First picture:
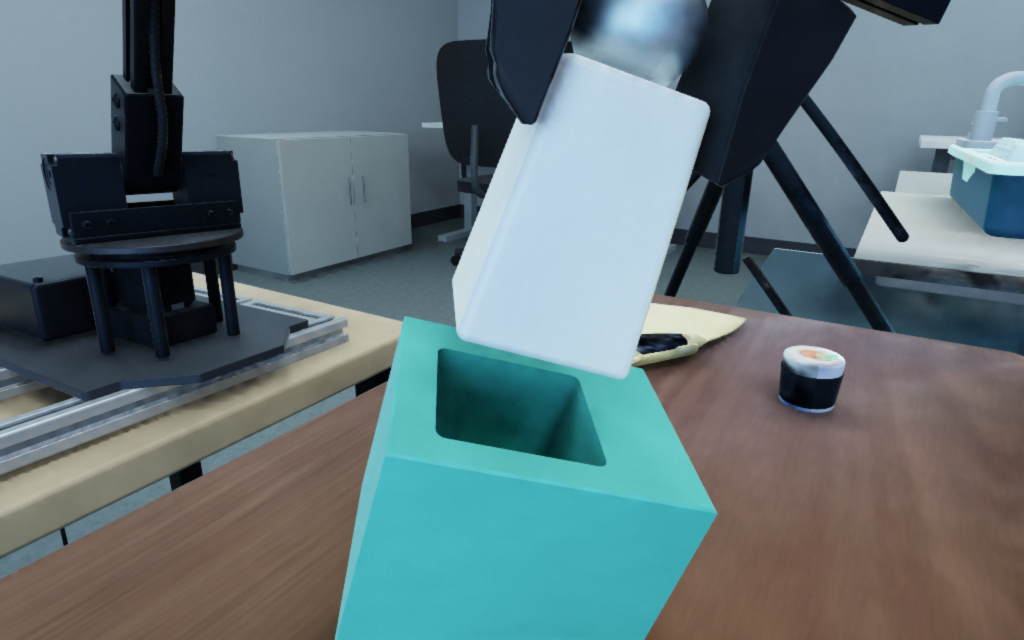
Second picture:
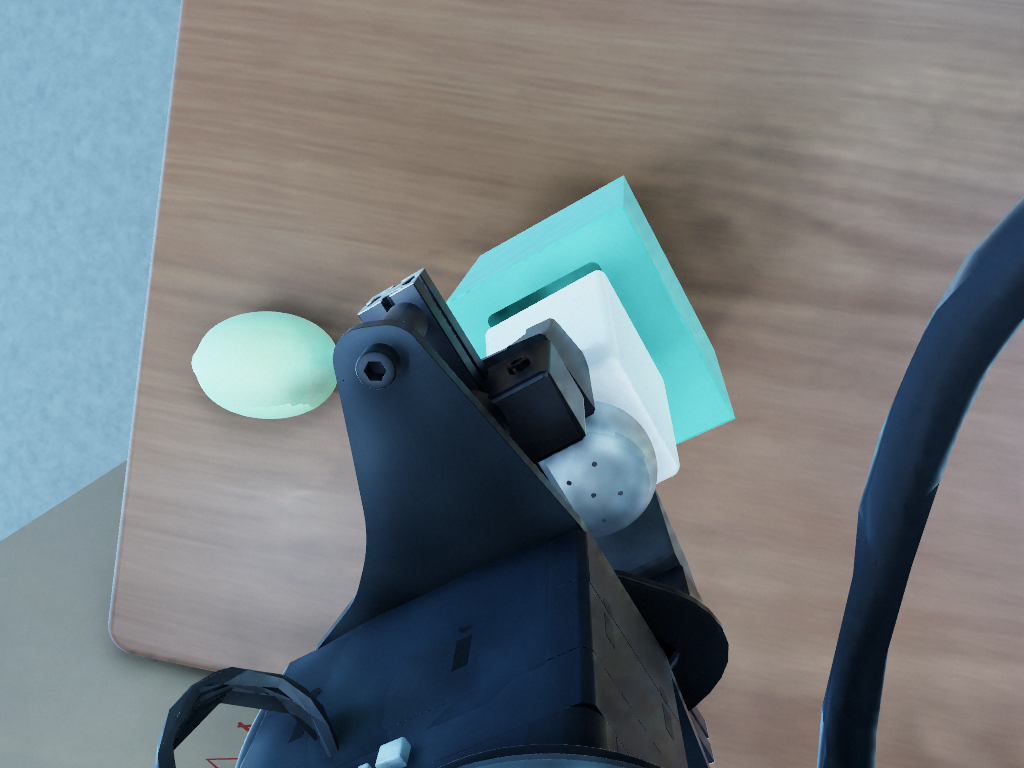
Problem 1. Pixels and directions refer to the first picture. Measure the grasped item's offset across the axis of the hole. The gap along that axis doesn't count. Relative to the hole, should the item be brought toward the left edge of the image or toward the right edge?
It should be brought toward the right edge.
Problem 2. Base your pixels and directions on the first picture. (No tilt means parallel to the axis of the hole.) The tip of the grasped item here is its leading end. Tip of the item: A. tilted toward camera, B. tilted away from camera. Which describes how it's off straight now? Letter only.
A
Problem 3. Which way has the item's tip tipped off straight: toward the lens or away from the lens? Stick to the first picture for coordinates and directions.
Toward the lens, by 5.7°.
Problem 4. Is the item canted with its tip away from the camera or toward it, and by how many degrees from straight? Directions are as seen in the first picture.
Tip toward the camera, 5.7°
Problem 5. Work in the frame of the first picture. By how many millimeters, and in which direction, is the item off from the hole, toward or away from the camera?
2.6 mm away from the camera
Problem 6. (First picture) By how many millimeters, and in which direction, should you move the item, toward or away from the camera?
2.6 mm toward the camera
